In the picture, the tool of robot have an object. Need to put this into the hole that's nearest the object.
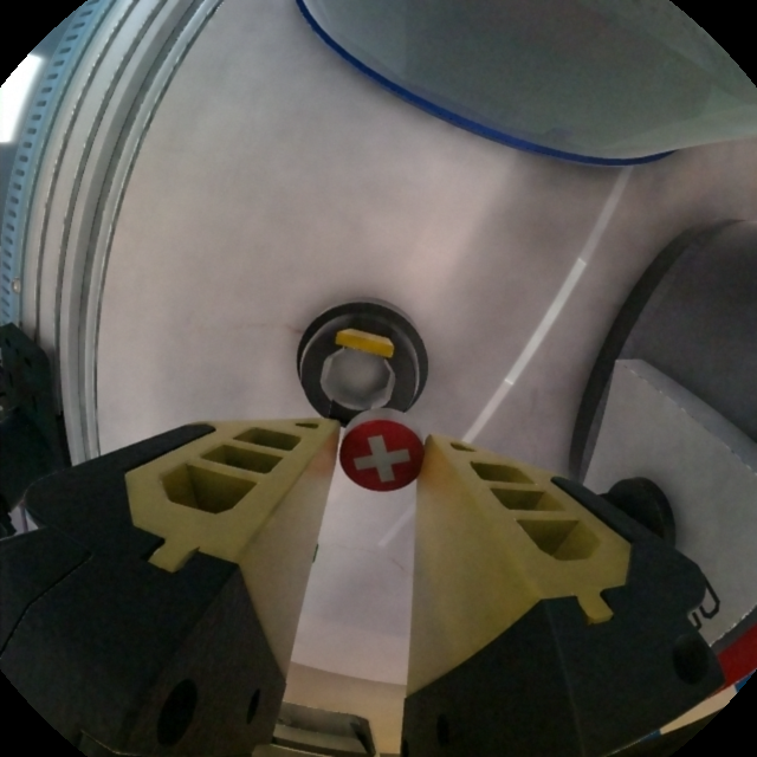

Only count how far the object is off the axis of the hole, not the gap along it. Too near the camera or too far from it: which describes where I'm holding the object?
Too far from it.
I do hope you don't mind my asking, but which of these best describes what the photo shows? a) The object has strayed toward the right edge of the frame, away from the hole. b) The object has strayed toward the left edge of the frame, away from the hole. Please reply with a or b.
a
